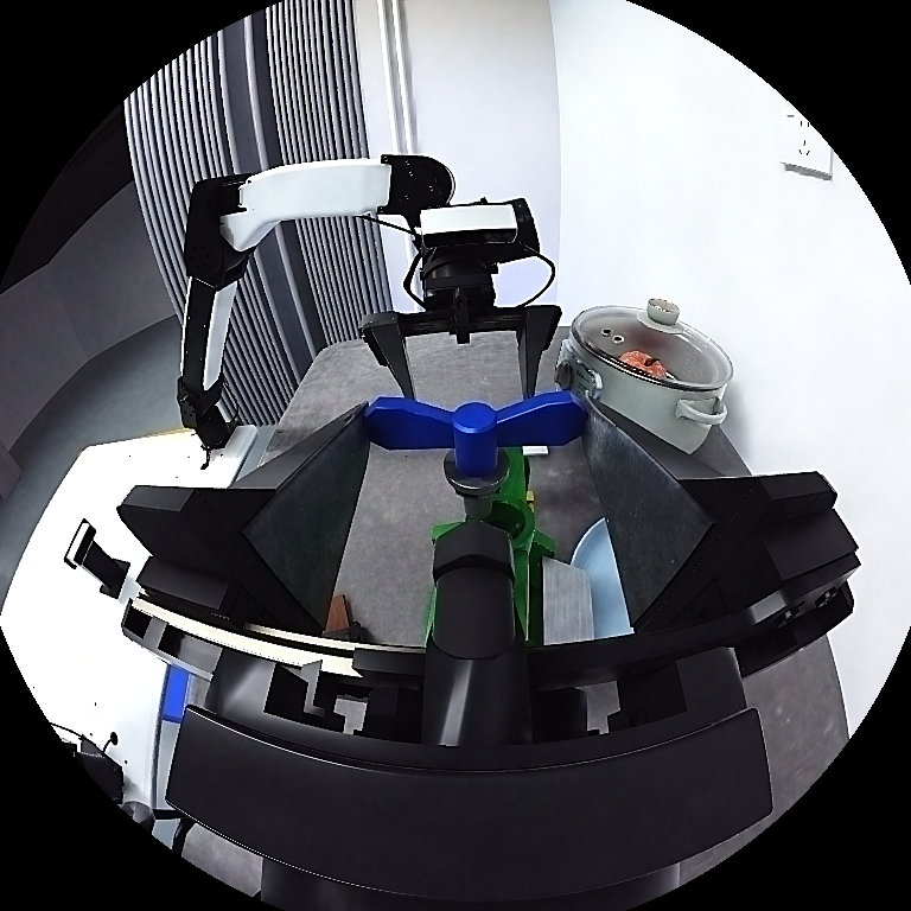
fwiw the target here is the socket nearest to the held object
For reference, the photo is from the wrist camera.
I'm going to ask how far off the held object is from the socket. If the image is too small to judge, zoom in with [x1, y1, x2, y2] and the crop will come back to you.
[410, 420, 560, 570]
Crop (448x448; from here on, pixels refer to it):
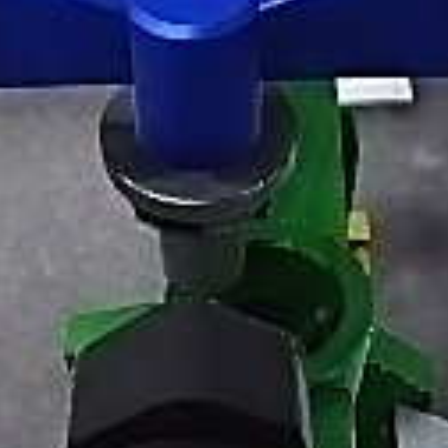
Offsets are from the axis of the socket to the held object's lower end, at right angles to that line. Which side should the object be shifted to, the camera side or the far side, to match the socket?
The camera side, 5.3 mm.
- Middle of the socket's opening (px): (269, 299)
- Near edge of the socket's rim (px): (269, 361)
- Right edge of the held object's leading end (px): (244, 266)
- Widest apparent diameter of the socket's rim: 141 px
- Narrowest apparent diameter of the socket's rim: 116 px
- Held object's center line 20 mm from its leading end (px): (200, 178)
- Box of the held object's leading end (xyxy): [161, 232, 244, 300]
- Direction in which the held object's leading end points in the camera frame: [0.07, 0.69, 0.72]
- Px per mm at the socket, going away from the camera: 5.9
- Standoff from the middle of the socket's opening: 0.7 mm
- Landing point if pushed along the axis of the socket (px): (203, 268)
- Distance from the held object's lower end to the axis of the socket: 10.9 mm
